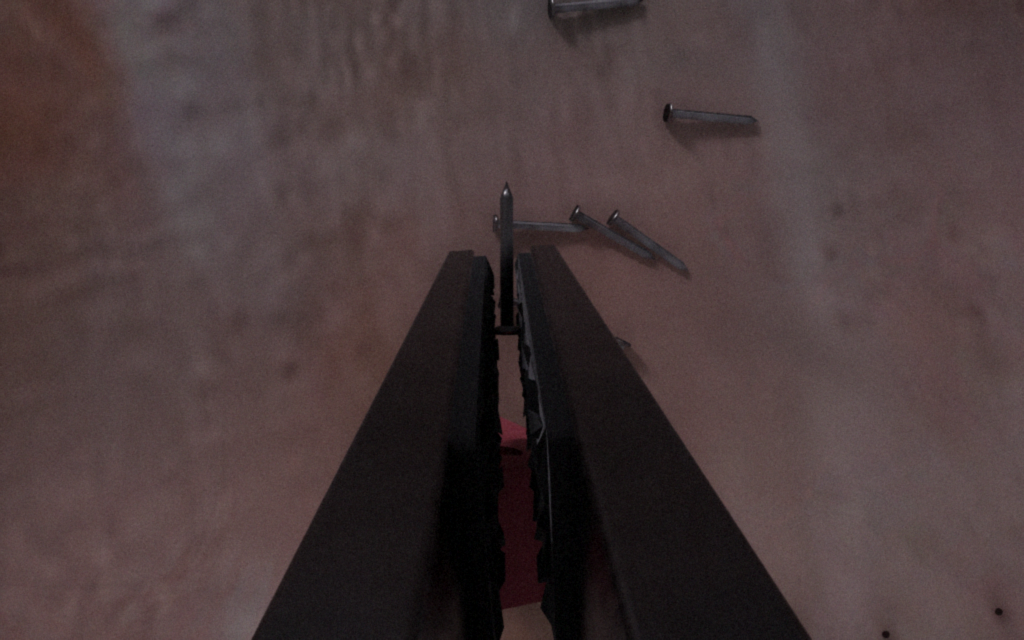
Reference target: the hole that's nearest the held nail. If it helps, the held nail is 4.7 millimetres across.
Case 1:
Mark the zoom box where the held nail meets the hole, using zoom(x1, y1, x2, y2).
zoom(240, 120, 650, 530)
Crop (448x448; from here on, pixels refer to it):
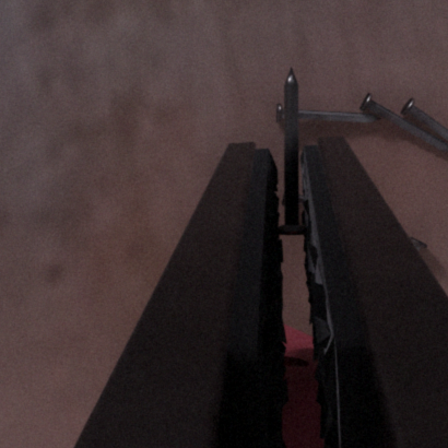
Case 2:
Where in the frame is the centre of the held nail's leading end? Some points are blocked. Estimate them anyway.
[291, 233]
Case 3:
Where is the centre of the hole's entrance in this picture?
[291, 361]
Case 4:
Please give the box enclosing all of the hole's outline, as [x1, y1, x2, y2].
[273, 356, 309, 366]
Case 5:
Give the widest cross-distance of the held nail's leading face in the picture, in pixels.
31 px
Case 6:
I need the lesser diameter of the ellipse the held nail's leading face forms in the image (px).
4 px
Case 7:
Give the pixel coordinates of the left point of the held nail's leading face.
[275, 233]
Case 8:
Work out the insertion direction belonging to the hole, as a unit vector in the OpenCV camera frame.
[-0.14, 0.99, 0.00]
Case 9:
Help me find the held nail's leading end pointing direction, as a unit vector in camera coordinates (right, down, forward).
[0.00, 1.00, 0.09]
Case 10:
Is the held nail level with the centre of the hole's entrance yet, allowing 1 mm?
no
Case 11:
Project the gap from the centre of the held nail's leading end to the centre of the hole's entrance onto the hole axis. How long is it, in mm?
20 mm
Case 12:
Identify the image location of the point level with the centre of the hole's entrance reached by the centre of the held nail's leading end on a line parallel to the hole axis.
[273, 364]
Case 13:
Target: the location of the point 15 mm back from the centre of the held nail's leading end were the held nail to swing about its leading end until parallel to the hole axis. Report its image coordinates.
[305, 132]
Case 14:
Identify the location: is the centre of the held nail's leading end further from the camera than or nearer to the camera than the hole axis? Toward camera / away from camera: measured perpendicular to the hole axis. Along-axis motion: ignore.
nearer
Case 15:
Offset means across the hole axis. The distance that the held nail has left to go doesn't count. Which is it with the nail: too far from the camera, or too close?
Too close to the camera, 3 mm.
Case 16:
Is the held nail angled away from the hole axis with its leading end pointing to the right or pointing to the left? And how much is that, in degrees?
right, 7.8°
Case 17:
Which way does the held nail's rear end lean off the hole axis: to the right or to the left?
left
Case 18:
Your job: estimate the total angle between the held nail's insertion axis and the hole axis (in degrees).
9.4°
